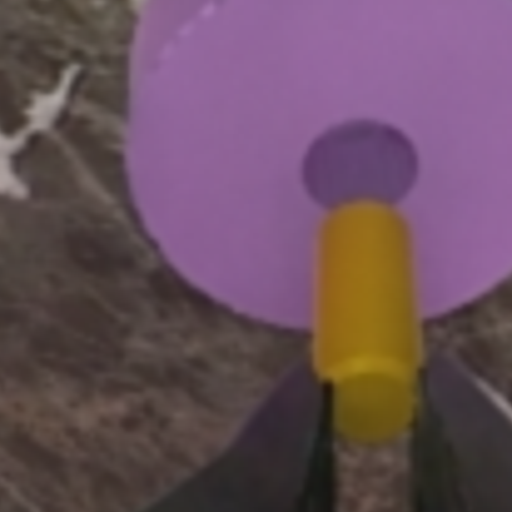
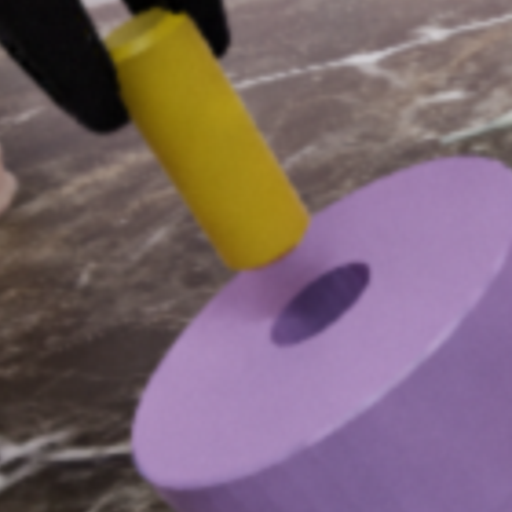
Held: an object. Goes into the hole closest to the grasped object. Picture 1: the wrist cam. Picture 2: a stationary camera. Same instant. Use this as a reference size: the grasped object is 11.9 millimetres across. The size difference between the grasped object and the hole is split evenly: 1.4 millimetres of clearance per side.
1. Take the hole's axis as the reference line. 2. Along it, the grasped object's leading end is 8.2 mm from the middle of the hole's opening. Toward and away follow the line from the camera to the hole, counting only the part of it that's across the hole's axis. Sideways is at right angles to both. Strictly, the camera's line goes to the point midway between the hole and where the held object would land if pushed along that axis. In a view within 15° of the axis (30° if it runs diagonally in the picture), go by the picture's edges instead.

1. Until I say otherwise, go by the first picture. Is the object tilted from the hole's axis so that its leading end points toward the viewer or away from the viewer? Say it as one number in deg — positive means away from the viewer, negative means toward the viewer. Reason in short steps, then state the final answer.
If it were straight, the object would be seen about 40° from end-on
It's seen about 33° from end-on
Its tail end leans 40 - 33 = 7° toward the viewer, so its leading end points away from the viewer
Answer: +7
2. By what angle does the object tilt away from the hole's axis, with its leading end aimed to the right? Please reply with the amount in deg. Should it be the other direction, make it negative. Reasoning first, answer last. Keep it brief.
Leading end at [364, 237]
30 mm back along its center line: [370, 395]
If it were straight, that would be at [392, 415]
The difference has a component of 19.0 px to the left
At about 9.43 px/mm, that's 19.0 / 9.43 = 2.0 mm
Its tail end leans asin(2.0 / 30) = 4° that way, so its leading end points to the right
Answer: +4
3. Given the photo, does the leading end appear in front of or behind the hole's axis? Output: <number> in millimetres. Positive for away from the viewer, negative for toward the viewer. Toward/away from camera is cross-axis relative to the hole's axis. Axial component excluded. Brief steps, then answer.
The first picture: leading end at [364, 237], hole at [360, 169]
The second picture: leading end at [272, 246], hole at [320, 303]
Let g be the gap along the axis, d the offset away from the first picture's camera, and s the offset to the right in the first picture
s ≈ -0.9 mm
In the first picture it looks 8.3 mm out along the axis: 0.6 g + 0.8 d = 8.3
In the second picture it looks 9.2 mm out along the axis: 0.93 g + 0.36 d - 0.11 s = 9.2
Solving: g = 8.1 mm, d = 4.3 mm
Answer: +4.3
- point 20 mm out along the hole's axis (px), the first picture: [377, 273]
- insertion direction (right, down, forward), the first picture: [-0.13, -0.70, 0.70]
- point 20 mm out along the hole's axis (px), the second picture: [222, 179]
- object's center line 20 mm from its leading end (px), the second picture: [189, 114]
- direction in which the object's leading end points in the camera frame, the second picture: [0.42, 0.80, 0.42]
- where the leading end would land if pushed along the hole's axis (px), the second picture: [310, 294]
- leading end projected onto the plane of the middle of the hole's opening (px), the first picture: [357, 196]
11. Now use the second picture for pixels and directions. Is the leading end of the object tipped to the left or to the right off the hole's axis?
left
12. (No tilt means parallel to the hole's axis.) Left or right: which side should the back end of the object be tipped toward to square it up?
Left
